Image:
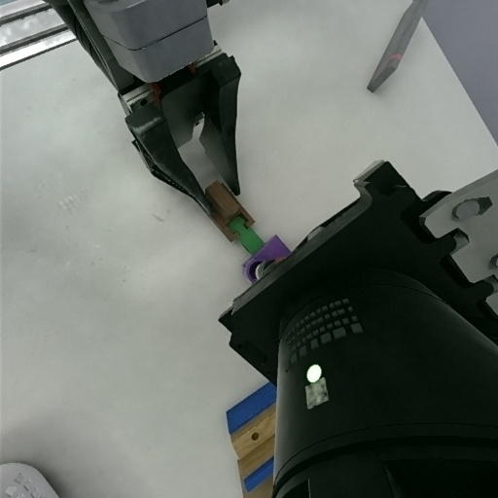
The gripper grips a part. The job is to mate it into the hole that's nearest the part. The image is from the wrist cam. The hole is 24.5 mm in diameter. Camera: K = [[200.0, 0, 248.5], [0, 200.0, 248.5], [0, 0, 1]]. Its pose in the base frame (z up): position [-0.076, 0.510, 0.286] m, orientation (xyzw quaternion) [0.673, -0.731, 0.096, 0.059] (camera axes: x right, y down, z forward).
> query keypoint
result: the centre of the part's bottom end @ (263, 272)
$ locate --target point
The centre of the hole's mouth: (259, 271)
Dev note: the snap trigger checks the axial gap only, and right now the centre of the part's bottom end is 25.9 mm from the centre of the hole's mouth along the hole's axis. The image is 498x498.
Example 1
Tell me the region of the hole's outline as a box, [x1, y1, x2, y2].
[249, 260, 270, 282]
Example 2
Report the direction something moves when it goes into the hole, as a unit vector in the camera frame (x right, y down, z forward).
[-0.22, 0.06, 0.97]
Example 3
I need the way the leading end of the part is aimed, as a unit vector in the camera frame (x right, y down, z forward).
[-0.30, 0.11, 0.95]
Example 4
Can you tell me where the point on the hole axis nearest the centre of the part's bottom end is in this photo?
(266, 272)
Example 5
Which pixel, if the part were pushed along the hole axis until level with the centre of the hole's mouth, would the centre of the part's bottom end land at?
(257, 271)
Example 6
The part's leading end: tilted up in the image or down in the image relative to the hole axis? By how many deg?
Can't tell exactly from this view: probably between 27.0 degrees up and 24.0 degrees down. A closer look or another angle would help.
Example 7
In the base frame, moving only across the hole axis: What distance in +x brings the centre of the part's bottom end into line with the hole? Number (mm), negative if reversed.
+0.1
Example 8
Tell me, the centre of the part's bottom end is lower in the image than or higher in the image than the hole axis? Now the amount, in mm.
Lower, 0.8 mm
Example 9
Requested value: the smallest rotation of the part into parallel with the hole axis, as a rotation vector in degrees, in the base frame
[-5, -3, 0]
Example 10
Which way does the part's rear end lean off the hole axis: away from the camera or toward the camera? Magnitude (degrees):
Unclear from this view: probably between 39.0 degrees toward and 12.0 degrees away. A closer look or another angle would help.
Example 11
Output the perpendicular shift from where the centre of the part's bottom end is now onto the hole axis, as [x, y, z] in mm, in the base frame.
[0.1, -2.6, 0.0]
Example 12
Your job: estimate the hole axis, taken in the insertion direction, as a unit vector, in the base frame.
[0.00, 0.00, -1.00]
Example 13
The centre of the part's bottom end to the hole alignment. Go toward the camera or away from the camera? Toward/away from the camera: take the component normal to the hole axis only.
Away
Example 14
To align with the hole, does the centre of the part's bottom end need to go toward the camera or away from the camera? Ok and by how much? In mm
Away, 2.5 mm
